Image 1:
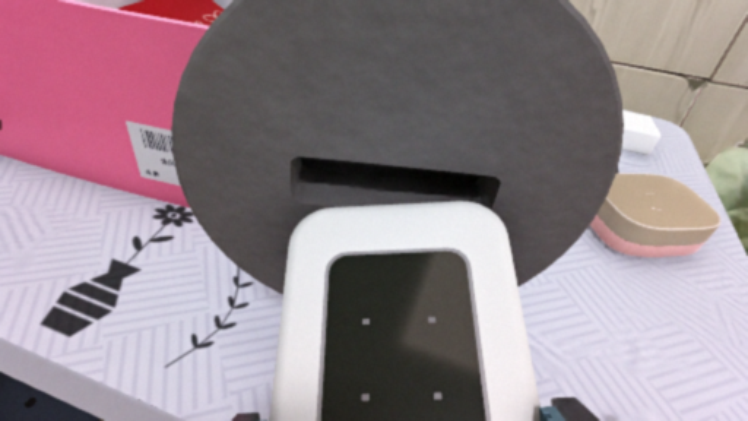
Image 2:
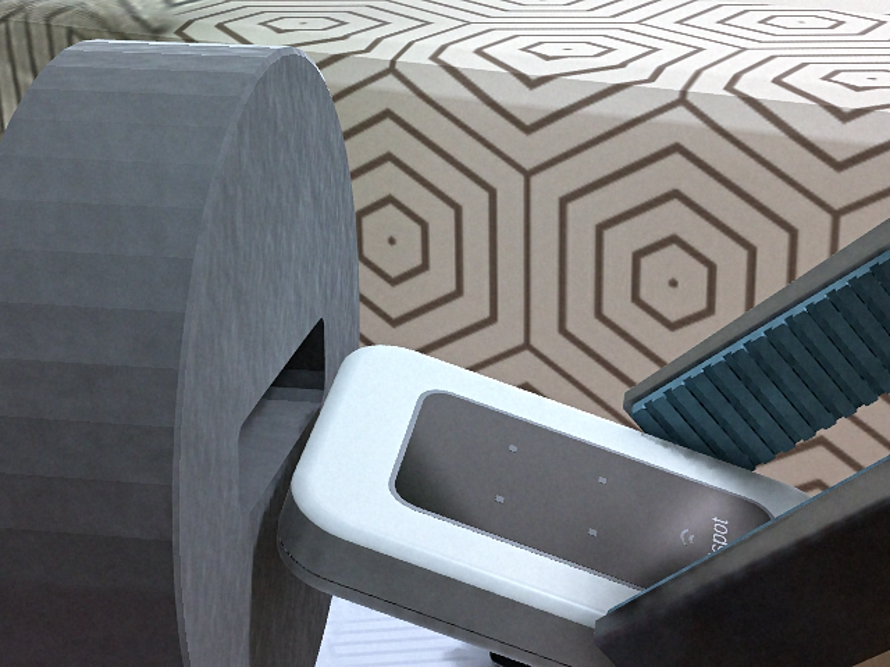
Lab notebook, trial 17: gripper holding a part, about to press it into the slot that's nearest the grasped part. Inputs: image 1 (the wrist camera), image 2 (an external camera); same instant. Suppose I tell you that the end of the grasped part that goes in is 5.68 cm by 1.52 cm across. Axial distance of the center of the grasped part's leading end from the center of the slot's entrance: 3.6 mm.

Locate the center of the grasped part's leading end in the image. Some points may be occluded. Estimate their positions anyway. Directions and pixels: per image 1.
[395, 214]
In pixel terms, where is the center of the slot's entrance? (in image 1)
[394, 190]
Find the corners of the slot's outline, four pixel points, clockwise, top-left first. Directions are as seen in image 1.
[289, 155], [503, 177], [487, 221], [290, 202]
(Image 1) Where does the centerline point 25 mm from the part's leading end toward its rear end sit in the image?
[399, 299]
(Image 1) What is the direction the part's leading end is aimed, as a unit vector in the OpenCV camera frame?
[0.00, -0.85, 0.52]
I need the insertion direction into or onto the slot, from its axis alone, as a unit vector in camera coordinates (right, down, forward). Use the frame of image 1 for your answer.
[0.01, -0.64, 0.77]
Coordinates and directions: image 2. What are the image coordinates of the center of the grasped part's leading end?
[309, 441]
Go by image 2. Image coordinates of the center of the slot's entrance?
[285, 411]
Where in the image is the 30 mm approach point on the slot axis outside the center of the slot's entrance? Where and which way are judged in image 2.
[464, 423]
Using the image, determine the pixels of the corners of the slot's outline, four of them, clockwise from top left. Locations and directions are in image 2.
[324, 312], [325, 396], [240, 527], [237, 429]
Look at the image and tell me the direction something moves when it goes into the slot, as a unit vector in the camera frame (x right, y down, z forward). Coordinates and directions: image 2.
[-0.99, -0.06, 0.16]
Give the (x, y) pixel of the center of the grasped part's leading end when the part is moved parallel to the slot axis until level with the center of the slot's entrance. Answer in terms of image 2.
[288, 440]
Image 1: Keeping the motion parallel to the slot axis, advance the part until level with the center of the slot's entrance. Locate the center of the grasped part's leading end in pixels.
[395, 206]
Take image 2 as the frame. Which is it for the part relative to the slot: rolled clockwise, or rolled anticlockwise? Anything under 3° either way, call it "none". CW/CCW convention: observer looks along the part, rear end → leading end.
anticlockwise
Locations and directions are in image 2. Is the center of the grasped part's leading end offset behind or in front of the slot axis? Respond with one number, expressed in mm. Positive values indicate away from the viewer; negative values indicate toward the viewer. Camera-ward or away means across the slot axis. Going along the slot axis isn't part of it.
3.3
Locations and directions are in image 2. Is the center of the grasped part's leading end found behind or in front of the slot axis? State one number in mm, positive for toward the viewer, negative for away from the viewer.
-3.3
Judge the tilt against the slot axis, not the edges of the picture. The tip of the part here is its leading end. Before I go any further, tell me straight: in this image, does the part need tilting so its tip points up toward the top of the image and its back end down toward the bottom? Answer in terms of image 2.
No
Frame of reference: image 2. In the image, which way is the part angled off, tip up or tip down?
Tip up
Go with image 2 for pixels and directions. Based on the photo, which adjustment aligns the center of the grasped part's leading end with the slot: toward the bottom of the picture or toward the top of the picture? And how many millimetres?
up, 4.7 mm
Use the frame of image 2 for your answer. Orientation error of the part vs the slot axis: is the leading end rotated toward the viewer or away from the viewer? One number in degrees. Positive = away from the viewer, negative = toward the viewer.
-10.0
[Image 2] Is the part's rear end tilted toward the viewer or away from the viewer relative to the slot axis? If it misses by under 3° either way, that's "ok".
away
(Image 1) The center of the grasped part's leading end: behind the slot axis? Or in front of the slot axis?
behind
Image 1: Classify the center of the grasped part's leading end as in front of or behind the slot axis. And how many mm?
behind, 5.7 mm
